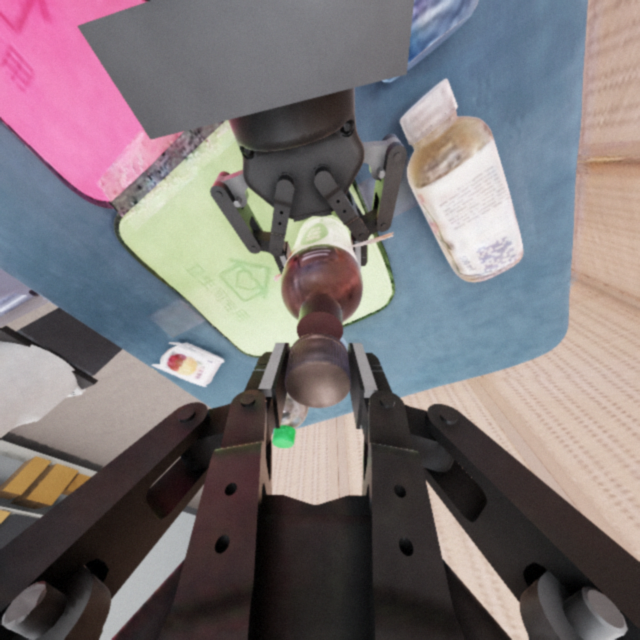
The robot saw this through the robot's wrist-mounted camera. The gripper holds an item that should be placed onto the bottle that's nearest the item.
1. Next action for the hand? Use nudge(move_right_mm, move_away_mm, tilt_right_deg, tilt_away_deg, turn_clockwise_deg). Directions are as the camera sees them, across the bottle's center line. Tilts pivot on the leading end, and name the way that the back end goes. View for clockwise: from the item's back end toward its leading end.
nudge(0.2, -7.0, -1, 7, 0)
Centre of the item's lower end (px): (318, 356)
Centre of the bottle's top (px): (319, 331)
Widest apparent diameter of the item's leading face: 58 px
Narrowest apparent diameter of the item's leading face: 46 px
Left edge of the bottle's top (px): (296, 330)
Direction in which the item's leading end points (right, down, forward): [0.01, -0.49, 0.87]
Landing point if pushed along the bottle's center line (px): (319, 340)
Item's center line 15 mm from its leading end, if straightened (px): (317, 377)
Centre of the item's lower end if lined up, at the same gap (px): (319, 347)
